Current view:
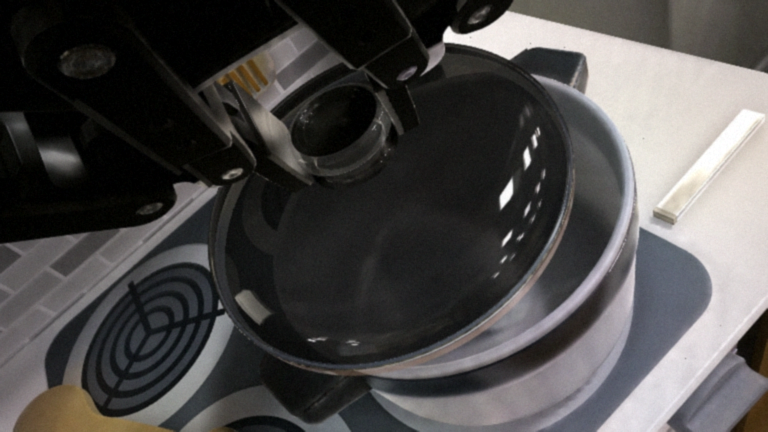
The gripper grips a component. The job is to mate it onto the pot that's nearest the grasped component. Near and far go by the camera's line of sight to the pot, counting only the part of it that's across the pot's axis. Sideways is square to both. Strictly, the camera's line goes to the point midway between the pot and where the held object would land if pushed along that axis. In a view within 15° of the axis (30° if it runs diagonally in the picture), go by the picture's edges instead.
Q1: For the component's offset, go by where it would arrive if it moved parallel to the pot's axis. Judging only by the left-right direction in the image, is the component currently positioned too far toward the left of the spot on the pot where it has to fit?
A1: Yes

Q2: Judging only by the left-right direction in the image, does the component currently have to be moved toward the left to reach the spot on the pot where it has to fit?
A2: No

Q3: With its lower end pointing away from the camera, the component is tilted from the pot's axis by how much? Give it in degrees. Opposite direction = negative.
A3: 4

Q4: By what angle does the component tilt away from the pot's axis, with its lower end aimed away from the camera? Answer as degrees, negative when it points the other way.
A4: 4

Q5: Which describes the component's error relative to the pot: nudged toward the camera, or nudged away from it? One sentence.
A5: It's nudged away from the camera.

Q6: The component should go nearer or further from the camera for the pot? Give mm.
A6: Nearer, 6.2 mm.

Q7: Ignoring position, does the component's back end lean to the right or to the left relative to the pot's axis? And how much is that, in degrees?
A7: 1° right

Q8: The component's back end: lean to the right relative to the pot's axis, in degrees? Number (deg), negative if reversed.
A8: 1
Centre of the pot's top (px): (429, 195)
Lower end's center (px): (379, 191)
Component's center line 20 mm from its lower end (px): (354, 153)
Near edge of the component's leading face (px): (465, 343)
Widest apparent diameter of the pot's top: 382 px
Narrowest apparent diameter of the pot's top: 278 px
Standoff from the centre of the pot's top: 0.0081 m
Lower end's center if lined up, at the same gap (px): (420, 180)
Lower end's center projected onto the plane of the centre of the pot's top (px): (388, 205)
